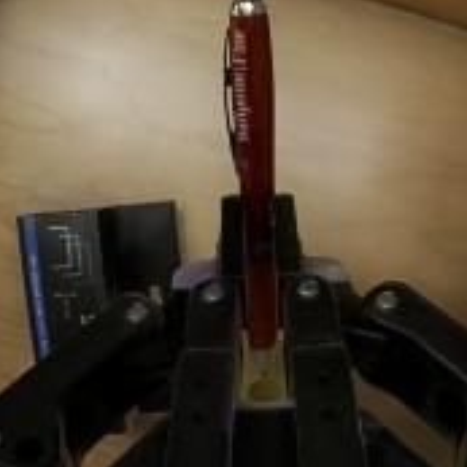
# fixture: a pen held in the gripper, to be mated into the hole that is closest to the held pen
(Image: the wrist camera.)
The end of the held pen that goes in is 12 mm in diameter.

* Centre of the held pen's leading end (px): (263, 375)
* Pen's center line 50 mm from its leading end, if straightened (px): (257, 277)
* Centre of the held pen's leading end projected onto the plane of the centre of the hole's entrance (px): (264, 389)
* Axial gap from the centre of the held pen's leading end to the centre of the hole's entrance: 8.9 mm
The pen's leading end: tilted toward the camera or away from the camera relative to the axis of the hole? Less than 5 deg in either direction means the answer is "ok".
Toward
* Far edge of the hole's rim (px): (264, 378)
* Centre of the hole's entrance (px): (265, 393)
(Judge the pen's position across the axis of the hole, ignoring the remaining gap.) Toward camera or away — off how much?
2.0 mm away from the camera.
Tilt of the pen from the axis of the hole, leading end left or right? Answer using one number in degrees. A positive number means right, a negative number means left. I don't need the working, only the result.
-1.3
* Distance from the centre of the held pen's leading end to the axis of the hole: 2.0 mm
